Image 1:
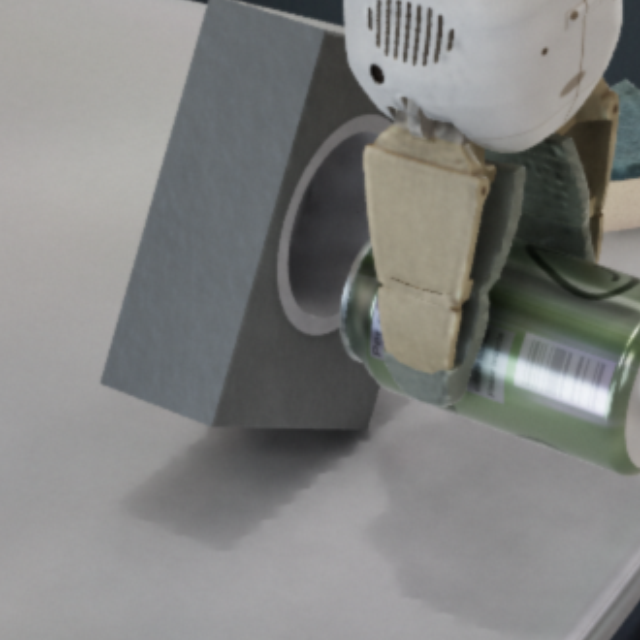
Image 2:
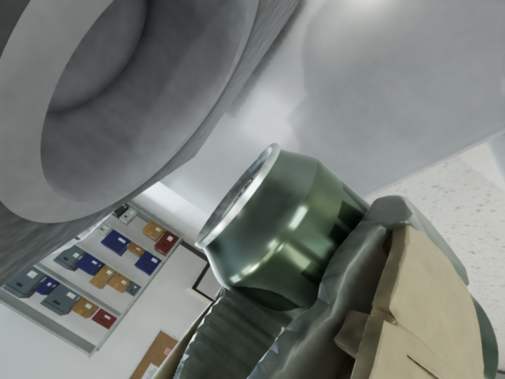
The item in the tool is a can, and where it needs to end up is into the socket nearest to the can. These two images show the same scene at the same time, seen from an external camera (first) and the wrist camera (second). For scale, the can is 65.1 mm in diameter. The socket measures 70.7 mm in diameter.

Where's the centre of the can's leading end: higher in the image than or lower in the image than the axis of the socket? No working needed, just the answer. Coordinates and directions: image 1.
lower
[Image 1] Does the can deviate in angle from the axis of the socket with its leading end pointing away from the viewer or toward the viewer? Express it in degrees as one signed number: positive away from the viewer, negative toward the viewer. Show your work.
If it were straight, the can would be seen about 61° from end-on
It's seen about 61° from end-on
Its tail end leans 61 - 61 = 0°
Final answer: 0
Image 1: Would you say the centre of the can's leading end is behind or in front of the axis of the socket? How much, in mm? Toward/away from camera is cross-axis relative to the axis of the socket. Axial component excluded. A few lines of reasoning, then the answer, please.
Image 1: leading end at (381, 290), socket at (345, 225)
Image 2: leading end at (234, 191), socket at (171, 106)
Let g be the gap along the axis, d the offset away from image 1's camera, and s the offset downward in image 1
s ≈ 17.6 mm
In image 1 it looks 19.6 mm out along the axis: 0.87 g + 0.5 d = 19.6
In image 2 it looks 11.0 mm across the axis (down is positive): -0.97 d - 0.26 s = 11.0
Solving: g = 31.8 mm, d = -16.1 mm
Final answer: in front, 16.1 mm
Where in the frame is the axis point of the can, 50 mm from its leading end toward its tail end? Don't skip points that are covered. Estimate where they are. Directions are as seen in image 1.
(501, 331)
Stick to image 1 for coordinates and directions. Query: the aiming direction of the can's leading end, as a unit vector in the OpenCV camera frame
[-0.84, -0.28, 0.46]
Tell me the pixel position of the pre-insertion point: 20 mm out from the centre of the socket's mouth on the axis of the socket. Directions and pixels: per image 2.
(225, 150)
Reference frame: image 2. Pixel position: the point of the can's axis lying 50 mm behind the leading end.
(318, 257)
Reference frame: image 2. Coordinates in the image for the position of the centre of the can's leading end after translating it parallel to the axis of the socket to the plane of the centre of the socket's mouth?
(171, 142)
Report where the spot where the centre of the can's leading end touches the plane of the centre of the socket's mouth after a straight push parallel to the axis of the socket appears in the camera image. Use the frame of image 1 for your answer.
(307, 264)
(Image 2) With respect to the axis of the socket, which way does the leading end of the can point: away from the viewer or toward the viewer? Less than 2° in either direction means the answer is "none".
none
